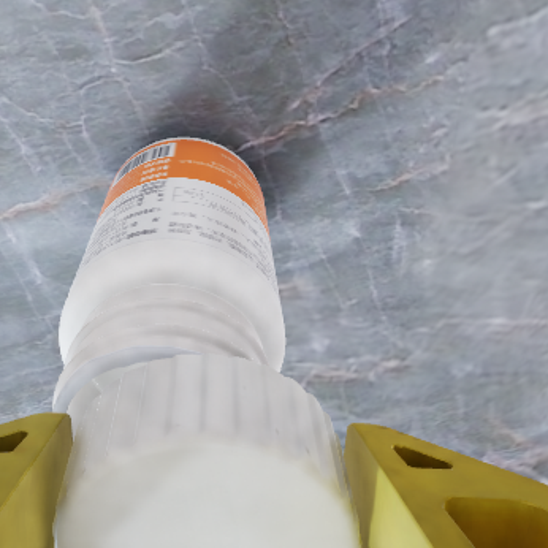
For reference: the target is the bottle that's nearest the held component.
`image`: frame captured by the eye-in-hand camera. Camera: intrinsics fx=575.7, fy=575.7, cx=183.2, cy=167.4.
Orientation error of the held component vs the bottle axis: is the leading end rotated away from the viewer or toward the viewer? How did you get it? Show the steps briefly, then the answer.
Leading end at (206, 462)
10 mm back along its center line: (205, 521)
If it were straight, that would be at (204, 525)
The difference has a component of 3.0 px toward the viewer
At about 4.69 px/mm, that's 3.0 / 4.69 = 0.6 mm
Its back end leans asin(0.6 / 10) = 3° that way, so its leading end points away from the viewer
=> away
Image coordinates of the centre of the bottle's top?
(161, 438)
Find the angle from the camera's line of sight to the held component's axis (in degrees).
48
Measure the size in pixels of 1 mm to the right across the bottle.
6.3
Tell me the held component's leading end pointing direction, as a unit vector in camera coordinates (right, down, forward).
[0.05, -0.35, 0.94]
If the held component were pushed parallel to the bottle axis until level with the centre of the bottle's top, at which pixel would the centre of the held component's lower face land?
(206, 450)
